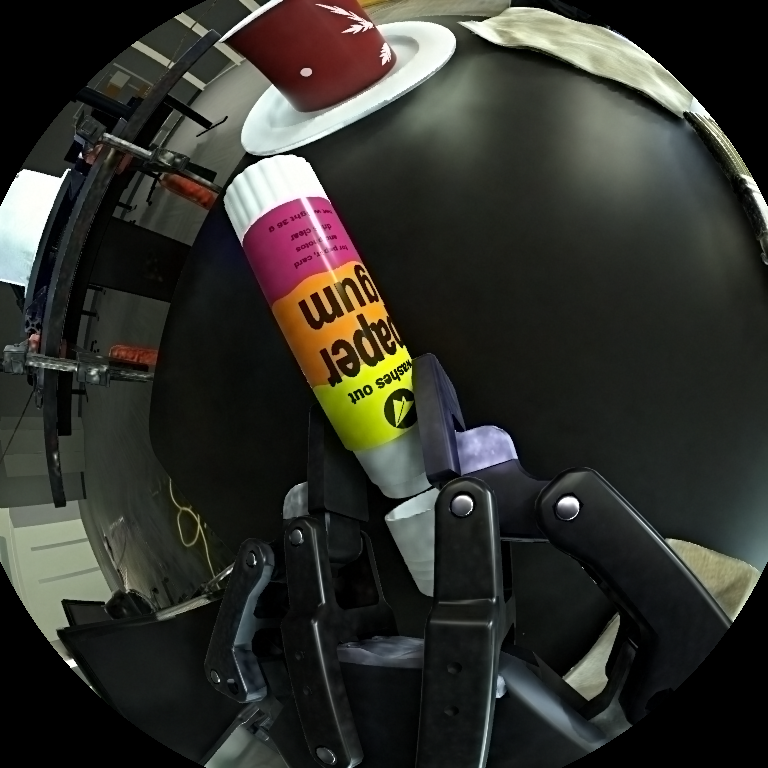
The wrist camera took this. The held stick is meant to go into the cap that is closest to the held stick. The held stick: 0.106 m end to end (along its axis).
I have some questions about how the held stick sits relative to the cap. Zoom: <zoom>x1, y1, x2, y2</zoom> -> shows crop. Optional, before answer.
<zoom>170, 150, 610, 590</zoom>
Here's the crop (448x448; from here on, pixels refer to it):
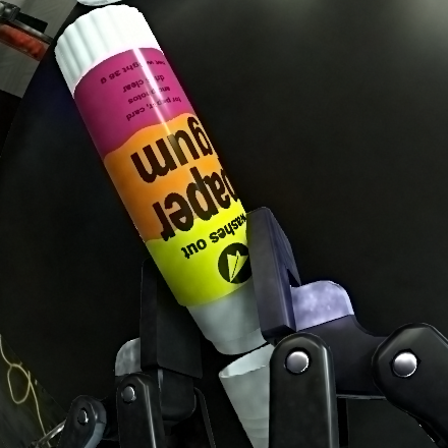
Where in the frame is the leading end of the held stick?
[249, 330]
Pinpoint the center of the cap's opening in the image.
[260, 356]
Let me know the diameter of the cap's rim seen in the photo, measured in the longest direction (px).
86 px
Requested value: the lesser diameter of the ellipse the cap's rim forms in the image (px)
17 px
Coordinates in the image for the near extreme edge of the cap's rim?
[264, 365]
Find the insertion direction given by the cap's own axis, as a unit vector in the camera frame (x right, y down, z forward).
[0.40, 0.89, -0.22]
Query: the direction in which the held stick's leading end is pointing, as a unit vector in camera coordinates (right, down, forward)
[0.45, 0.88, 0.18]
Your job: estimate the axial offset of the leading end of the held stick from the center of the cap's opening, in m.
0.010 m
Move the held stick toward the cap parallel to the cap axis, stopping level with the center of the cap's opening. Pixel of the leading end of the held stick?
[261, 356]
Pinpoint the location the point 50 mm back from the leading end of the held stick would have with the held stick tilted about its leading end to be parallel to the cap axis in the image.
[190, 196]
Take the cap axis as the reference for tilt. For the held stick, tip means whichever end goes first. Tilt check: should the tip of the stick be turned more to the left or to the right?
left
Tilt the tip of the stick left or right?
Left
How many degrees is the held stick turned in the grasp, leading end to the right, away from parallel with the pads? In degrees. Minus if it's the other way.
0
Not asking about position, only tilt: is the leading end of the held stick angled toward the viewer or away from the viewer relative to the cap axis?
away
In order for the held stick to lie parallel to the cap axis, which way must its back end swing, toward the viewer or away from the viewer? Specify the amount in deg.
away, 23 degrees
